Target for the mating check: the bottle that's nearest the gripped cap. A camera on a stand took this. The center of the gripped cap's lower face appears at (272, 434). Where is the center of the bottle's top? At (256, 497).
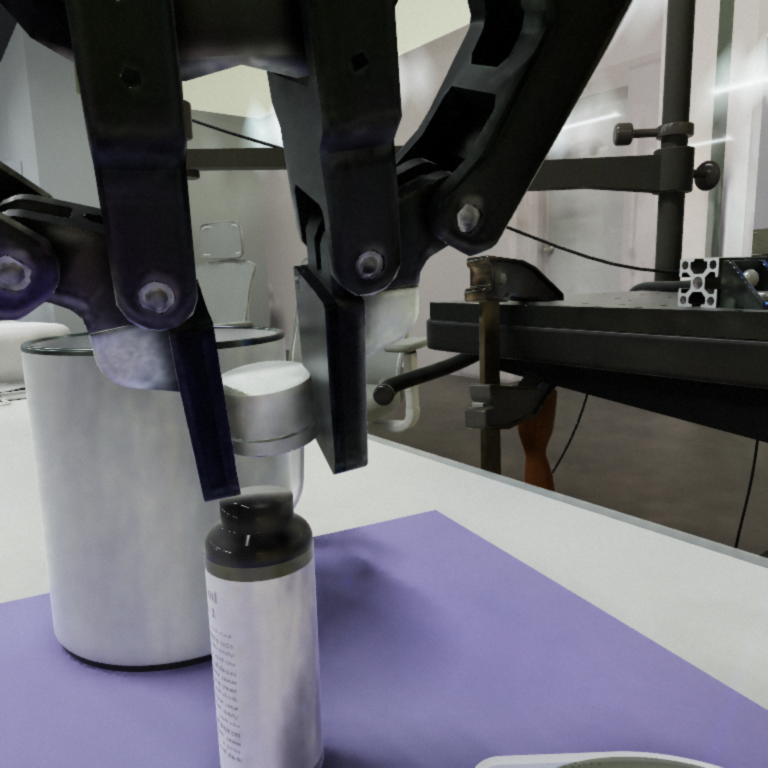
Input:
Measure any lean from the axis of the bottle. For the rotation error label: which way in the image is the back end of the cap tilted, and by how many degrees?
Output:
Left, 5.6°
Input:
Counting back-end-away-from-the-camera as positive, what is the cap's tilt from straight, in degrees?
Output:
-10.5 degrees
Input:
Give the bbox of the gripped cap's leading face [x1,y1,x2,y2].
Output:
[221, 413, 321, 457]
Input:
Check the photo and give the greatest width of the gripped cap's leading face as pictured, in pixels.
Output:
102
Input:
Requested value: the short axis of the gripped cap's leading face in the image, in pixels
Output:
41
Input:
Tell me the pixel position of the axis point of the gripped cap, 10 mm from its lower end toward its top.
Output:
(265, 391)
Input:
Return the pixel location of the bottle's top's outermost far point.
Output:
(256, 485)
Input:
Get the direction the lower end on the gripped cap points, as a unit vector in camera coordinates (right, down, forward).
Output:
[0.08, 0.93, 0.36]
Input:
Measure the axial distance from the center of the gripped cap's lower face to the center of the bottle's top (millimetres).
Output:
14.5
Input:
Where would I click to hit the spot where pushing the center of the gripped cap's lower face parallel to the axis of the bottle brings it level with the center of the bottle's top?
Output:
(275, 498)
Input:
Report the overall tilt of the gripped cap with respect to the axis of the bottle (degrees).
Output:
11.8
